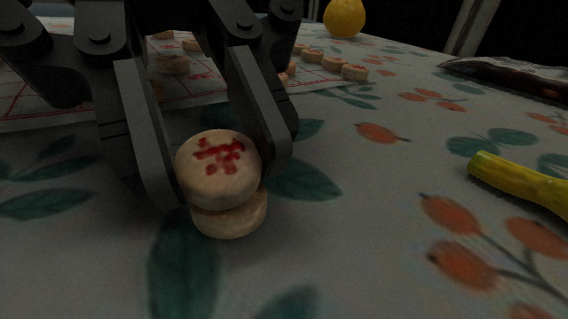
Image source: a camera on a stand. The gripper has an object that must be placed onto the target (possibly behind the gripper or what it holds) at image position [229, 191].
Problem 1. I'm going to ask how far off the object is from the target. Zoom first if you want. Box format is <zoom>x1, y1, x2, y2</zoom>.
<zoom>140, 110, 310, 280</zoom>
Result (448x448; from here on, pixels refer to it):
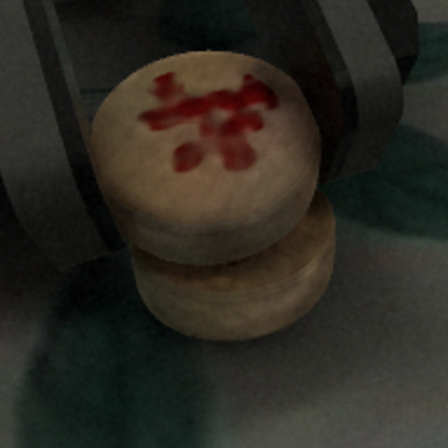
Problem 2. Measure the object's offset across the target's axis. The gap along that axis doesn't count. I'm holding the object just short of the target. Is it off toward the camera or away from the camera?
It's off away from the camera.
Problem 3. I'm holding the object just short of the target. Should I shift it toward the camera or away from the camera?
I should shift it toward the camera.
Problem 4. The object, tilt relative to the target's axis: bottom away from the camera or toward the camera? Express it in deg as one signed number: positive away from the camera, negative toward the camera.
+17.2
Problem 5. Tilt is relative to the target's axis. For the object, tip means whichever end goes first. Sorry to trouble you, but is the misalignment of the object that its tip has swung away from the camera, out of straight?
Yes
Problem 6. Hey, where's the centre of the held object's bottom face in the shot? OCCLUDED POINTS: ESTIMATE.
(213, 175)
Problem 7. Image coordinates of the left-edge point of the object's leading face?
(103, 185)
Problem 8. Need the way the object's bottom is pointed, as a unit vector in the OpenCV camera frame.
[-0.12, 0.61, 0.78]
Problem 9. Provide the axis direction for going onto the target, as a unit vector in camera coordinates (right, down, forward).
[-0.09, 0.82, 0.57]
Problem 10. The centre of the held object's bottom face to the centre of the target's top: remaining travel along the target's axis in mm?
5.1 mm
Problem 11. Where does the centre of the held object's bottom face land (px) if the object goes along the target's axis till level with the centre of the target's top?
(216, 207)
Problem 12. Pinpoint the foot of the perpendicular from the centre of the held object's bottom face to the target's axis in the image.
(233, 182)
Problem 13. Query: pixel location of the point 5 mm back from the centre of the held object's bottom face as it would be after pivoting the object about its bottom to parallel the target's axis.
(211, 141)
